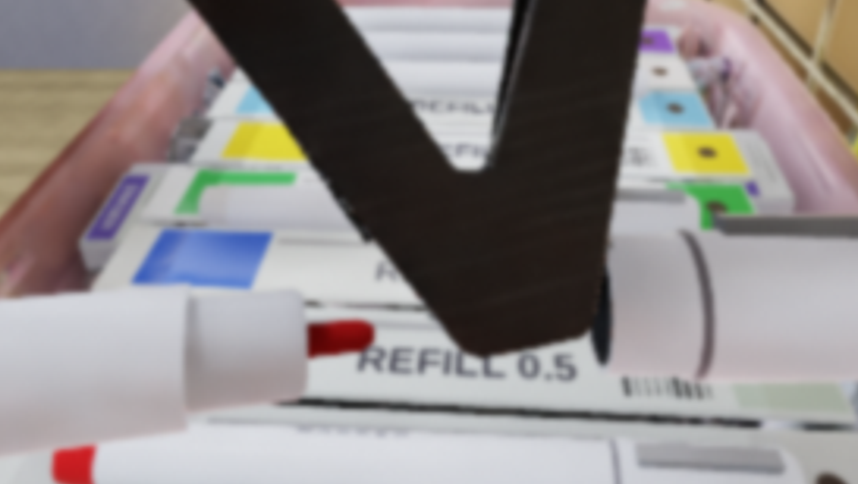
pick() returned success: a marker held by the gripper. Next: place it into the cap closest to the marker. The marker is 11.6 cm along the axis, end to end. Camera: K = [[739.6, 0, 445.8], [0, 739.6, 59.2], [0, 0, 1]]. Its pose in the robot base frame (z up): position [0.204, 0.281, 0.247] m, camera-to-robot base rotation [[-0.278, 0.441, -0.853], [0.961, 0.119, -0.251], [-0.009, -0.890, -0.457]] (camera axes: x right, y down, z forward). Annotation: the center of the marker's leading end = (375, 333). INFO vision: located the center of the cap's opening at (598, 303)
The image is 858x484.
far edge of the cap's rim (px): (587, 304)
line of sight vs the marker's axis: 81°
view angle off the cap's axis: 78°
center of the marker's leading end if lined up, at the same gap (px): (373, 301)
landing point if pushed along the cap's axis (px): (592, 335)

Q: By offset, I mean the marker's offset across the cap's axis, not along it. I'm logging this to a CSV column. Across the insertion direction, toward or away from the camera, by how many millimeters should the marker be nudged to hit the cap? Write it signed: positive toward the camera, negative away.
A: 4.2

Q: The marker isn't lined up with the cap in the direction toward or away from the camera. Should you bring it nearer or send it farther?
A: Nearer

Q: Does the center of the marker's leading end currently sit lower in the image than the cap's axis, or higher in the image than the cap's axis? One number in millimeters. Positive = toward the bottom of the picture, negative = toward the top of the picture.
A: 3.0

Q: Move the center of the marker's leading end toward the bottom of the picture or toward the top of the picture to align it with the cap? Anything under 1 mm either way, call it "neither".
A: up

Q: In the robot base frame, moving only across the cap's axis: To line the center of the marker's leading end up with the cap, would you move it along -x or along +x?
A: +x

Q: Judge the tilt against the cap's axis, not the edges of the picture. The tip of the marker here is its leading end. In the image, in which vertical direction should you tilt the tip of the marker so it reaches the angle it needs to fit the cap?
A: Down

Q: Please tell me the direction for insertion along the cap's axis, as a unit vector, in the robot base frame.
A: [-0.28, 0.96, -0.02]

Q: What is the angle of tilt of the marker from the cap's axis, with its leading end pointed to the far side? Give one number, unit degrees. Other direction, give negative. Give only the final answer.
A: 14

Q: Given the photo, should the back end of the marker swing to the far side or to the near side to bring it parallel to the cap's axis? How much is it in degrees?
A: 14° to the far side

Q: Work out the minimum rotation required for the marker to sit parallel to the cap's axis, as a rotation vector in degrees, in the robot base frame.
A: [6, 1, -14]
